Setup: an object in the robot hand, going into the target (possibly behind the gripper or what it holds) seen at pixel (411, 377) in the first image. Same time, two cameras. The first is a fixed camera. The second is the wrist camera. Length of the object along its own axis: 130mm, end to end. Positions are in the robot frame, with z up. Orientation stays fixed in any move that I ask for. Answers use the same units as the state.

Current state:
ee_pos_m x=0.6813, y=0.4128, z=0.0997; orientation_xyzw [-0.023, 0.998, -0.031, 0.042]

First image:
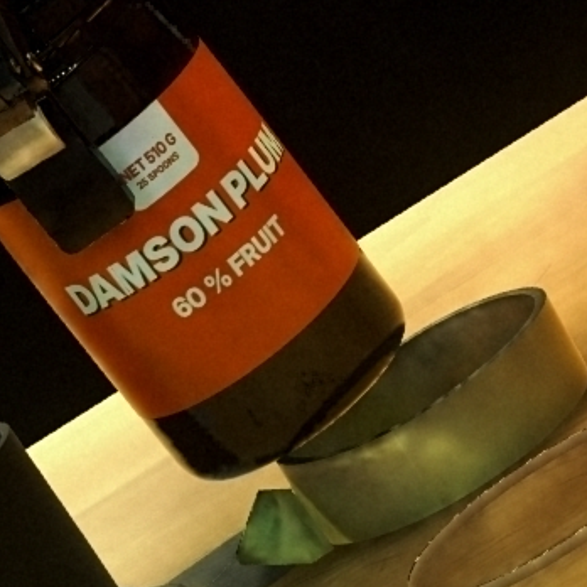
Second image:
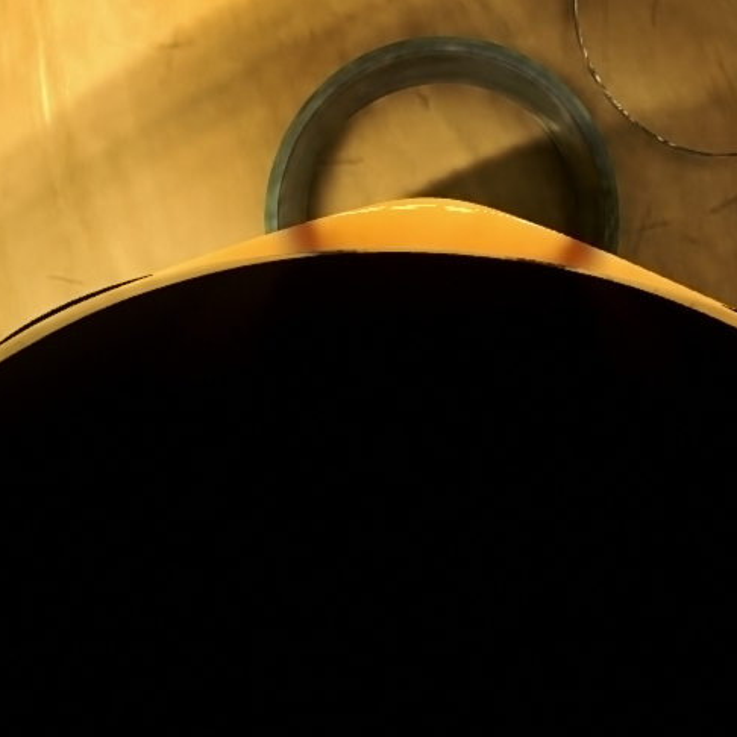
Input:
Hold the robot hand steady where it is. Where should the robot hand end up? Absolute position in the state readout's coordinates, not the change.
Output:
x=0.6813, y=0.4128, z=0.0997
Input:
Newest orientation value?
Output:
[-0.023, 0.998, -0.031, 0.042]
